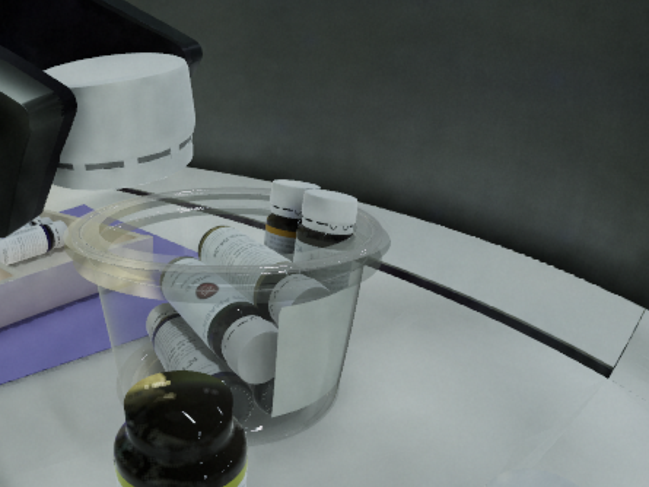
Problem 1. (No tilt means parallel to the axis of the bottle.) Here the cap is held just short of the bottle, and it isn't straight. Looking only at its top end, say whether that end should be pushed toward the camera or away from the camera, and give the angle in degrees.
Away from the camera, 13.4°
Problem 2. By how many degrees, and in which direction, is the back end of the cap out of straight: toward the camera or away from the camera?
13.4°, toward the camera
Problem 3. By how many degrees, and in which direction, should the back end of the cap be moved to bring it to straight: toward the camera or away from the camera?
13.4°, away from the camera
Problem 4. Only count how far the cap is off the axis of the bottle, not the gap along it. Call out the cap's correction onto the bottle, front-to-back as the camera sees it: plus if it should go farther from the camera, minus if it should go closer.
-2.0 mm
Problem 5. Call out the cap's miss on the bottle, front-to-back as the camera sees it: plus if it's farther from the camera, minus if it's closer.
+2.0 mm
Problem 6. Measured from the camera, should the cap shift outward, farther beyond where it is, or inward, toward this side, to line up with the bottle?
Inward
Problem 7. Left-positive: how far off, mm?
5.7 mm
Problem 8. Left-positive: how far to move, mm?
-5.7 mm
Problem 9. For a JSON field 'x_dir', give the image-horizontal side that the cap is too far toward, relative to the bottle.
left
